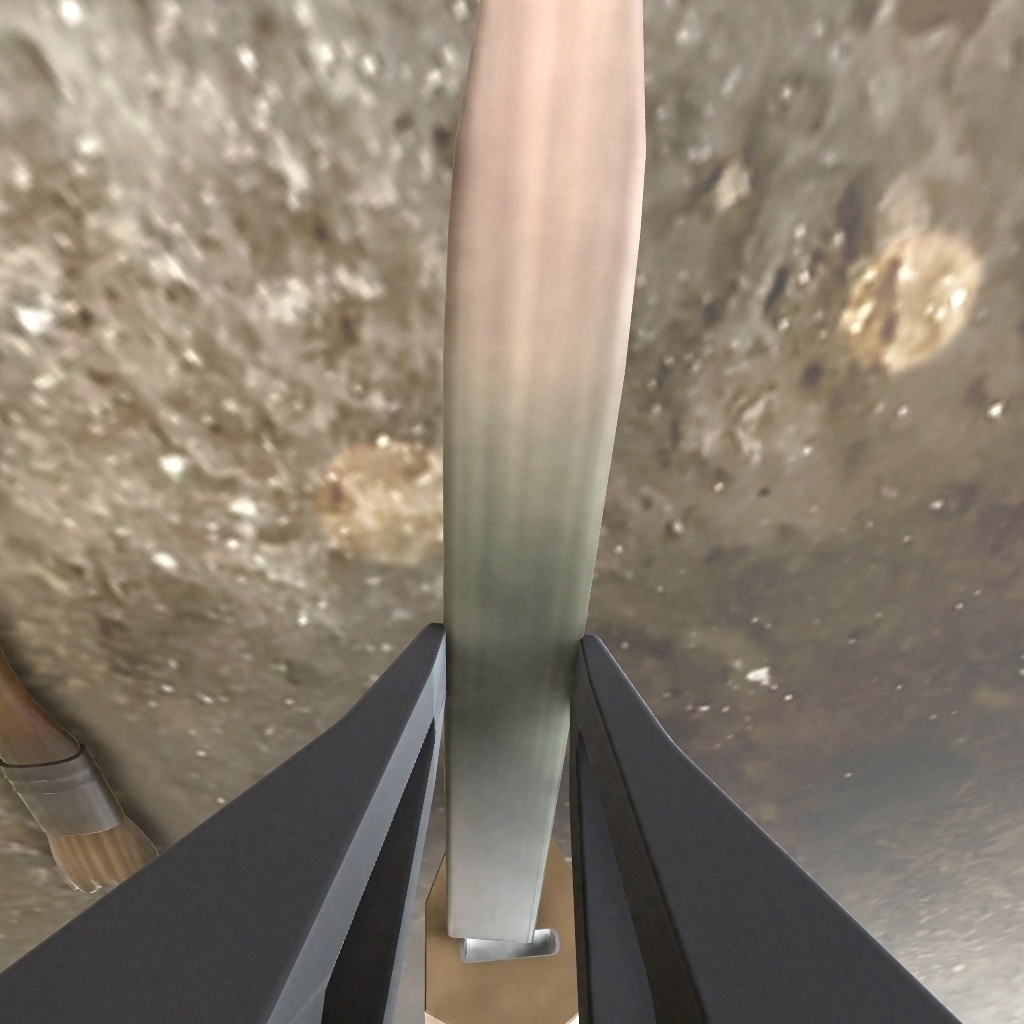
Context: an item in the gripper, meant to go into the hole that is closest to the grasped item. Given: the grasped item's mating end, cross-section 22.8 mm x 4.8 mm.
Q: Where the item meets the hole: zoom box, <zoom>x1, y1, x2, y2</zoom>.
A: <zoom>330, 694, 660, 1024</zoom>
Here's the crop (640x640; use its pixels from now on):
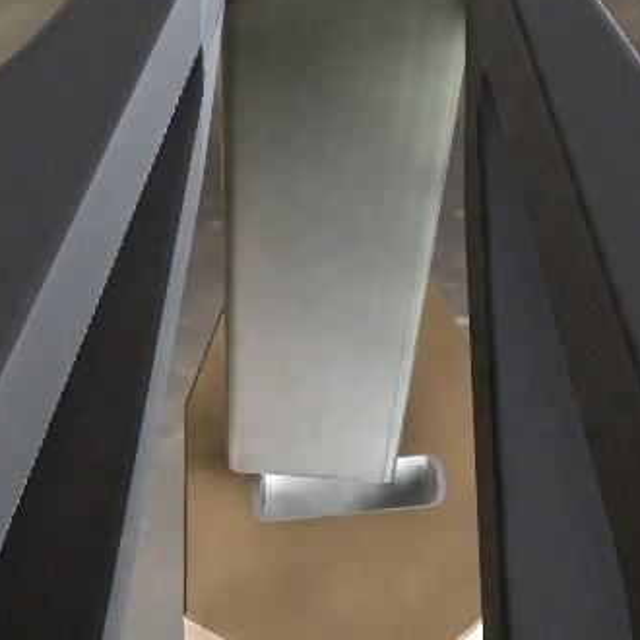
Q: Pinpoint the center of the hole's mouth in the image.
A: (349, 486)
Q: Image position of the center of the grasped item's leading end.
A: (310, 464)
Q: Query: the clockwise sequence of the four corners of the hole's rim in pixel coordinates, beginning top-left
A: (258, 470), (433, 454), (440, 503), (260, 520)
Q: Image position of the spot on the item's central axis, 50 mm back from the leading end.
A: (324, 275)
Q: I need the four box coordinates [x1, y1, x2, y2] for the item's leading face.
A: [225, 439, 394, 489]
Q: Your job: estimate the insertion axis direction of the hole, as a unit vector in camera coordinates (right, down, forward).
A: [-0.04, 0.84, 0.54]
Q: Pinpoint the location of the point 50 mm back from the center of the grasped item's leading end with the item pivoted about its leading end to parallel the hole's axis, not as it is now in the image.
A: (322, 248)
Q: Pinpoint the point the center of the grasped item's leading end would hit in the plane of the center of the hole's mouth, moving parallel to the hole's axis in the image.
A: (310, 468)
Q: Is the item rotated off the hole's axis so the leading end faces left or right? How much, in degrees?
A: Left, 0.6°
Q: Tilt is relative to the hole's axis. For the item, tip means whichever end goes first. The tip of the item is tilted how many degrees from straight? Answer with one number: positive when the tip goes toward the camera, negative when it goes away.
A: -3.6°
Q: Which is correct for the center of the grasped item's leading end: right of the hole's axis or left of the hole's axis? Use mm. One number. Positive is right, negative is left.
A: -5.4
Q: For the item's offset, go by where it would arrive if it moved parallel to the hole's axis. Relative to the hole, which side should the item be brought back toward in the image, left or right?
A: Right
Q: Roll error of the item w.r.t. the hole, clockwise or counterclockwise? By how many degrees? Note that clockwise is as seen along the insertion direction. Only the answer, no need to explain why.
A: Clockwise, 8.8°
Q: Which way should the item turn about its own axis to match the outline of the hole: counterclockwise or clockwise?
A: Counterclockwise
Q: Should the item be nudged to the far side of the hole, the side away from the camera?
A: No
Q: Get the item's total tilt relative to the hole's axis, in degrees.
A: 3.6°
